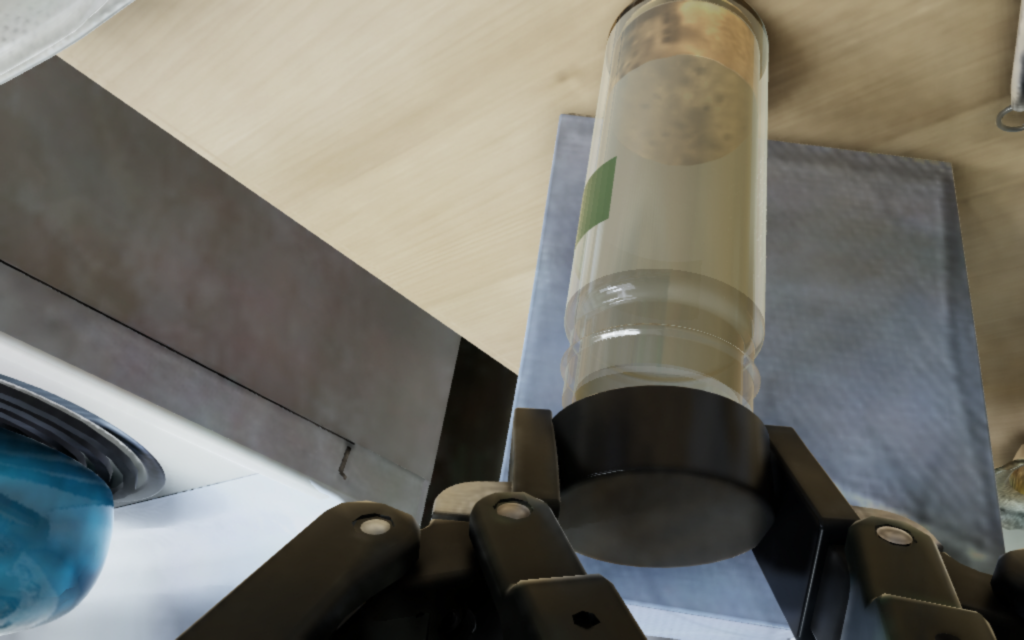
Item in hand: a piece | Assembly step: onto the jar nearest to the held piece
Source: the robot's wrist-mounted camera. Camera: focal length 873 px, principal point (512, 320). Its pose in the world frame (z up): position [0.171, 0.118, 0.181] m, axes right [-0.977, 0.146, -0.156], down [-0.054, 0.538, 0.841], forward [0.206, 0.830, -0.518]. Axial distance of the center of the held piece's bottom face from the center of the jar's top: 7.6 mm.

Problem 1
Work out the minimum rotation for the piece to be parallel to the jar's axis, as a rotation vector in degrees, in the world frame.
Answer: [-5, 6, 0]
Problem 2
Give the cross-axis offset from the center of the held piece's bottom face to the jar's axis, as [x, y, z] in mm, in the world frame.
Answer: [0.3, 2.0, 0.0]
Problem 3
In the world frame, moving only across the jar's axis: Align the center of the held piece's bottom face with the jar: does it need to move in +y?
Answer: yes
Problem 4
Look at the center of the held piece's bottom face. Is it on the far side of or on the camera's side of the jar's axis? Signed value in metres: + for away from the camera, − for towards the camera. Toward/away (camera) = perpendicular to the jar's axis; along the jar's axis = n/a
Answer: -0.0020
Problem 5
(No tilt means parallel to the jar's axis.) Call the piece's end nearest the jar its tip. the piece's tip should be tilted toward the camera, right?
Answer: yes
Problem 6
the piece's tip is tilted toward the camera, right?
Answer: no
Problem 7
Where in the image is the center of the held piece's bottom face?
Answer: (653, 445)
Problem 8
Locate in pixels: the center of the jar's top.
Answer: (655, 413)
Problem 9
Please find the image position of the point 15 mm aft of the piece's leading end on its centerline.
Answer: (656, 520)
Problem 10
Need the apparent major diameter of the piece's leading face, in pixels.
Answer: 226 px
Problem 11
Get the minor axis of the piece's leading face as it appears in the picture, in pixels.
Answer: 112 px
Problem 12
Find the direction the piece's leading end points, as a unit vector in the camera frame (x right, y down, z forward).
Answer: [0.07, -0.79, 0.60]
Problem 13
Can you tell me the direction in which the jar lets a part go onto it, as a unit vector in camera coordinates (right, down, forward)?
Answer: [0.16, -0.84, 0.52]
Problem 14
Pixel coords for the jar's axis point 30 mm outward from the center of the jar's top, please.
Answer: (643, 567)
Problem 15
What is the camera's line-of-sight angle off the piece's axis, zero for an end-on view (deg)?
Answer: 61°
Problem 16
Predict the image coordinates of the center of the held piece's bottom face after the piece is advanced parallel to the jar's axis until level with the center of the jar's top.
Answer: (656, 408)
